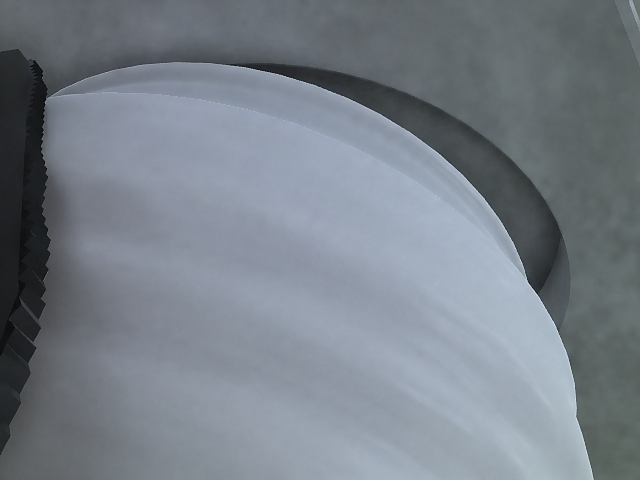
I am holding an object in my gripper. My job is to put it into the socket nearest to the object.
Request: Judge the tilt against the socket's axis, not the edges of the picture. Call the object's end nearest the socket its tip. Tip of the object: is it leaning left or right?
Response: Right.

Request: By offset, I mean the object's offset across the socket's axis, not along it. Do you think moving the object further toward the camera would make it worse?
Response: Yes

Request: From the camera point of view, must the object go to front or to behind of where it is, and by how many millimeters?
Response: To behind, 10 mm

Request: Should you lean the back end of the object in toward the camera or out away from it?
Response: away

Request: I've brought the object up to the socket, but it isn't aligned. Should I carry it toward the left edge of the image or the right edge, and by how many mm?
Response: The right edge, 5 mm
